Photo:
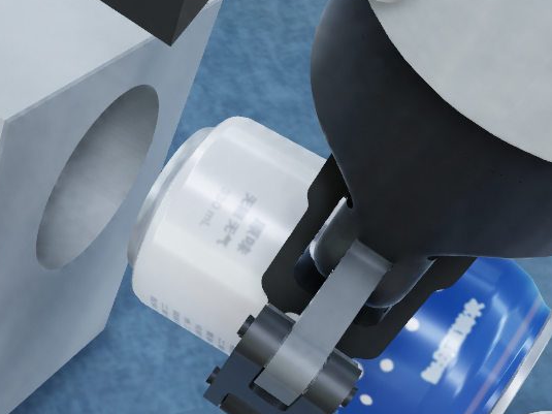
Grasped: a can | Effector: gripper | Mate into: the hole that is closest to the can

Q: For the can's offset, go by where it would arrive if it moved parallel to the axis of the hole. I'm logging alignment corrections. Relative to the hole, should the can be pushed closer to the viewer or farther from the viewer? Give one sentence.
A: It should be pushed farther from the viewer.

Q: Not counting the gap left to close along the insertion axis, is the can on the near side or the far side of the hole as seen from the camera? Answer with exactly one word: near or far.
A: near

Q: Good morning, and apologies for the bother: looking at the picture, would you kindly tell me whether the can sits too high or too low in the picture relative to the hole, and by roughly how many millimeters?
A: Too high, by 6.8 mm
